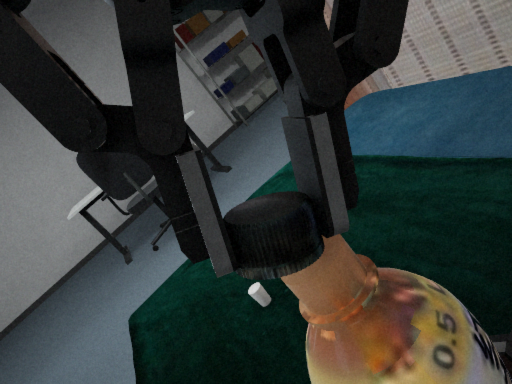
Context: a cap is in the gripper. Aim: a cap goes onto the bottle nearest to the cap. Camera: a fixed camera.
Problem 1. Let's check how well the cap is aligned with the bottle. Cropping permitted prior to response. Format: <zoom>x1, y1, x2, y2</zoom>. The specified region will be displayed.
<zoom>210, 184, 410, 384</zoom>
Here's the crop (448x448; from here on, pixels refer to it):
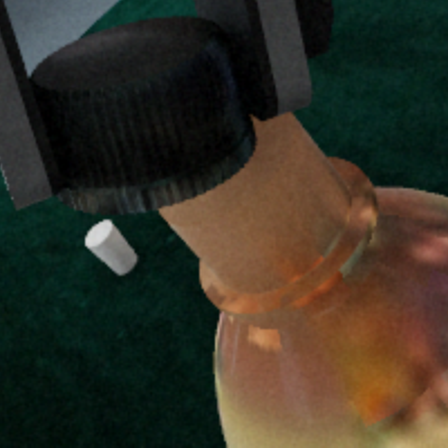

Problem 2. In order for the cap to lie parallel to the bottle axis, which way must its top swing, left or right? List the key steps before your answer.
Leading end at (153, 159)
10 mm back along its center line: (136, 96)
If it were straight, that would be at (111, 111)
The difference has a component of 28.3 px right
At about 7.12 px/mm, that's 28.3 / 7.12 = 4.0 mm
Its top leans asin(4.0 / 10) = 24° that way, so its leading end points left
Final answer: Left
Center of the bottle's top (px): (223, 160)
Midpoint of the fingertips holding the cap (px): (136, 94)
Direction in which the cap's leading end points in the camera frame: [0.26, 0.93, 0.26]
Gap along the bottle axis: 8.8 mm
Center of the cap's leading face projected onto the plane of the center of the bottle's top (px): (188, 200)
